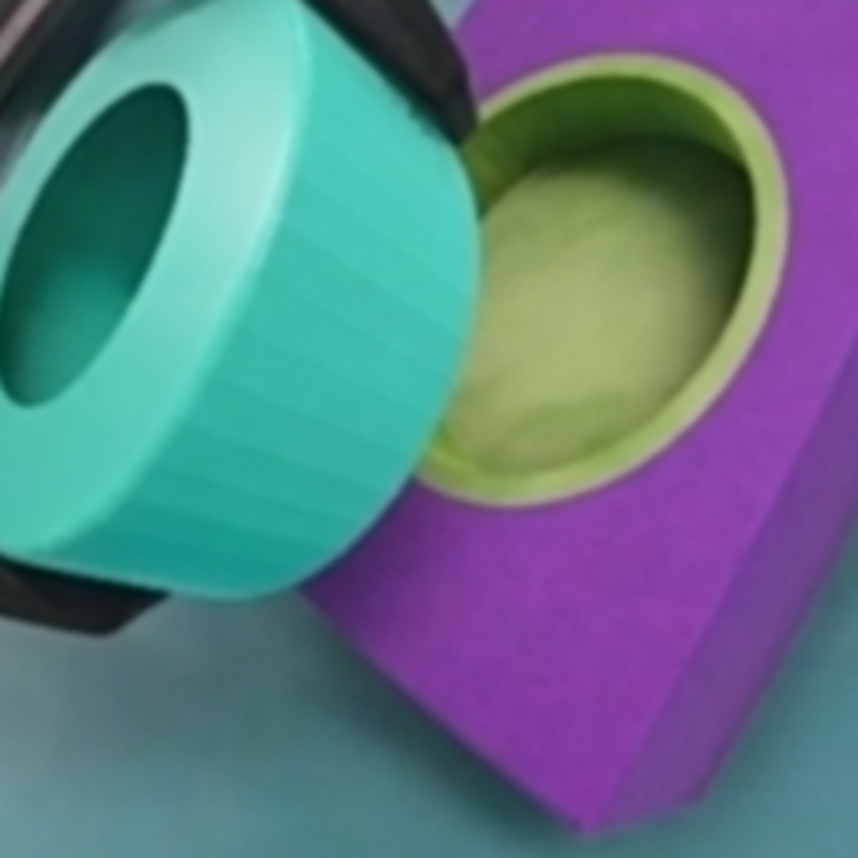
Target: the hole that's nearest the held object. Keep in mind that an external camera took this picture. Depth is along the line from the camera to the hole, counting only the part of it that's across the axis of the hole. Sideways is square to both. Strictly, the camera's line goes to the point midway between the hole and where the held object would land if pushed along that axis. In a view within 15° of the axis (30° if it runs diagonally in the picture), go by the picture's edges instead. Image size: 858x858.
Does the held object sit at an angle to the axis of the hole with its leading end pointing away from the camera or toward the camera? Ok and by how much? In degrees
4° away

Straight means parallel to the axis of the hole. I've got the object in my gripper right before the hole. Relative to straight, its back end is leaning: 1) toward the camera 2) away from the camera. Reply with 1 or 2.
1

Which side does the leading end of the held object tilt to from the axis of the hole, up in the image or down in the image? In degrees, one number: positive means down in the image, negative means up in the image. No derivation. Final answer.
0

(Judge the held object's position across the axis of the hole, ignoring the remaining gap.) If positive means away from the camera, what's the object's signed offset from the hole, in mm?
+2 mm

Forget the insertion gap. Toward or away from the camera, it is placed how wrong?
Too far away from the camera

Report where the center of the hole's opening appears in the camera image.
(540, 254)

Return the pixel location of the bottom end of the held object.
(263, 332)

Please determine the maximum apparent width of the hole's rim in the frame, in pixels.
448

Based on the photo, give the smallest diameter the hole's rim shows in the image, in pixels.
332

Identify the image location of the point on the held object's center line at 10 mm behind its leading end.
(172, 285)

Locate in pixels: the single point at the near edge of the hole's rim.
(715, 349)

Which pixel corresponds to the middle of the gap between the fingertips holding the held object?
(227, 336)

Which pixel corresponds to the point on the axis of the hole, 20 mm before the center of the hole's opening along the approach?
(416, 145)

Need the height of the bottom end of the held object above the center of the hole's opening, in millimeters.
21

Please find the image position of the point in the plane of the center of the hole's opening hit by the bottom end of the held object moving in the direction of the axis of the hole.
(419, 411)

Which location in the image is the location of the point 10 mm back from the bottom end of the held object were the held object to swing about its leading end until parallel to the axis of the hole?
(169, 282)

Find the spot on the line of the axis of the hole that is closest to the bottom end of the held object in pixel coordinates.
(408, 139)
